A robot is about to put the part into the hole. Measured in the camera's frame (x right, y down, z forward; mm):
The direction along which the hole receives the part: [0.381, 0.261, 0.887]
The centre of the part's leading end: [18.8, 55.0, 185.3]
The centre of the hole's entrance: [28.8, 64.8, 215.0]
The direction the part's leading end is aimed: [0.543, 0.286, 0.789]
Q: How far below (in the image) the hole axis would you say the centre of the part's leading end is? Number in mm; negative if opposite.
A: -1
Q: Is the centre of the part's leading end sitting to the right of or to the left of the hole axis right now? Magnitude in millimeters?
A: 3 mm right
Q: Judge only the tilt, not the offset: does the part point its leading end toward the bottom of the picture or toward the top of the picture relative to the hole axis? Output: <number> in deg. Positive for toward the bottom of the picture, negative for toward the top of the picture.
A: +2.9
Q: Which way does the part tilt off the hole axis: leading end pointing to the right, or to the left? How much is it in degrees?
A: 10.5° right
